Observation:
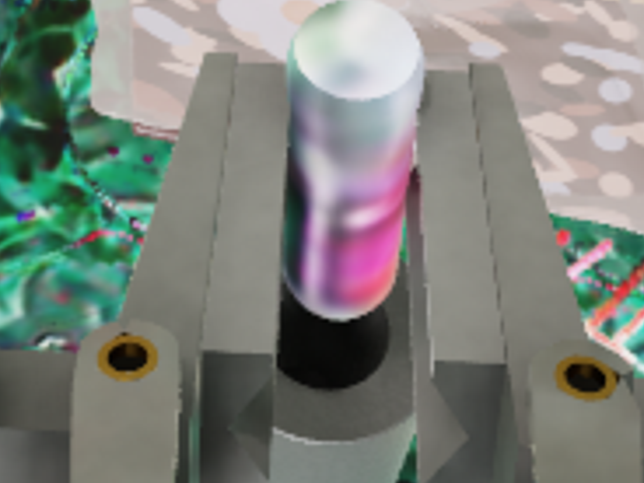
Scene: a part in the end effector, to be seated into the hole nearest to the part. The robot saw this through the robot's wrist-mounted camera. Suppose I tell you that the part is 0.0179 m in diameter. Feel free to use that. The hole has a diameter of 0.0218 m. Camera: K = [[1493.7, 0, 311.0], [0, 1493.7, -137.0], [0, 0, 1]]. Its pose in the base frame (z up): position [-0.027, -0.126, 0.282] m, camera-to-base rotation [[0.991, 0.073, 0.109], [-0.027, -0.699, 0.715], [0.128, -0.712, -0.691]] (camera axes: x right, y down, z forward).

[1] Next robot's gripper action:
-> Tilt the part's top 5 degrees right and 4 degrees to the far side, pivoting on its lower end. Then push it straight in.
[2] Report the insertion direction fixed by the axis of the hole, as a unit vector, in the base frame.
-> [0.00, 0.00, -1.00]
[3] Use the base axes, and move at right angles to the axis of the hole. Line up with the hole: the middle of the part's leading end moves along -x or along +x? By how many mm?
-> +x, 0.3 mm
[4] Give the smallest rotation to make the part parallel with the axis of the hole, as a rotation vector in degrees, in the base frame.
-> [-2, 6, 0]
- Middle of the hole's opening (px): (325, 327)
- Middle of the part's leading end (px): (338, 272)
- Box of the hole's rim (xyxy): [259, 268, 389, 390]
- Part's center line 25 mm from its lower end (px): (345, 188)
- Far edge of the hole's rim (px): (340, 271)
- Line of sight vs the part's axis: 28 degrees
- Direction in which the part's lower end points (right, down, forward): [-0.03, 0.69, 0.72]
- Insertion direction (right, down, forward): [-0.13, 0.71, 0.69]
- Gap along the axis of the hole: 18.3 mm
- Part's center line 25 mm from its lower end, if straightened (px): (362, 182)
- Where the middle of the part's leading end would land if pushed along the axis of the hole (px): (323, 330)
